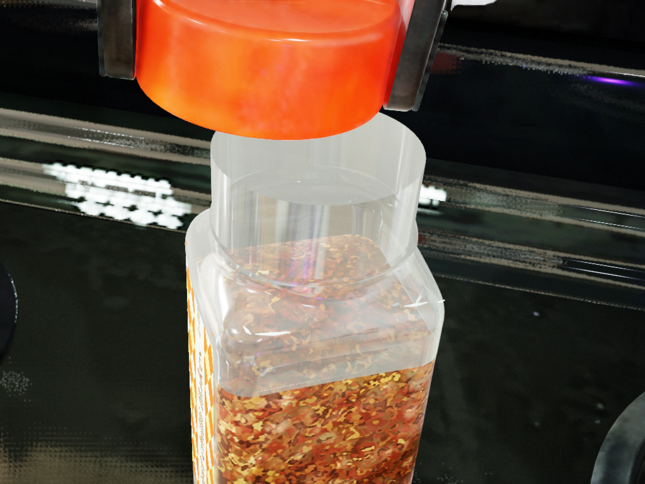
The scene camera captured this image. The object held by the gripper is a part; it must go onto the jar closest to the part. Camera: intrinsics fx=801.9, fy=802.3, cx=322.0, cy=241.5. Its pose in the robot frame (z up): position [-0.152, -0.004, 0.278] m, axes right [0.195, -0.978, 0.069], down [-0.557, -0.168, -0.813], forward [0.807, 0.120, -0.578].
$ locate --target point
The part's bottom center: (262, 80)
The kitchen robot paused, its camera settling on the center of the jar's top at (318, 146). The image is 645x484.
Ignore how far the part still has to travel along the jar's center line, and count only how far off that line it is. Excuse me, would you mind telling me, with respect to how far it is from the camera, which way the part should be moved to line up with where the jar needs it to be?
Nearer the camera
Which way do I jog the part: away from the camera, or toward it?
toward
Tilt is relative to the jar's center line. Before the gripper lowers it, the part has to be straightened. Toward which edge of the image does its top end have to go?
Left
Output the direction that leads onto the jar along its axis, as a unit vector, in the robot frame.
[0.00, 0.00, -1.00]
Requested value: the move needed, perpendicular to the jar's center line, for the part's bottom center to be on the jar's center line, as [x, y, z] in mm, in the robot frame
[0.2, -14.0, 0.0]
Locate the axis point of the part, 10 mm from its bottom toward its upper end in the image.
(267, 38)
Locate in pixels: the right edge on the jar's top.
(426, 152)
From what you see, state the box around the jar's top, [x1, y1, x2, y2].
[210, 99, 426, 204]
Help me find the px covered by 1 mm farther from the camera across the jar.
2.1
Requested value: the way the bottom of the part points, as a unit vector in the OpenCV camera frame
[-0.15, 0.80, 0.58]
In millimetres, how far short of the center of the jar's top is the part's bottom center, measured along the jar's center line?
14.5 mm
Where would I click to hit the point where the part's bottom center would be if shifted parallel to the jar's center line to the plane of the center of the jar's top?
(260, 137)
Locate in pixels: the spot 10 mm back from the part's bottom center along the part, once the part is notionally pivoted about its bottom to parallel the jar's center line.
(263, 37)
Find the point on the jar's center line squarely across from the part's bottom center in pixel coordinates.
(323, 88)
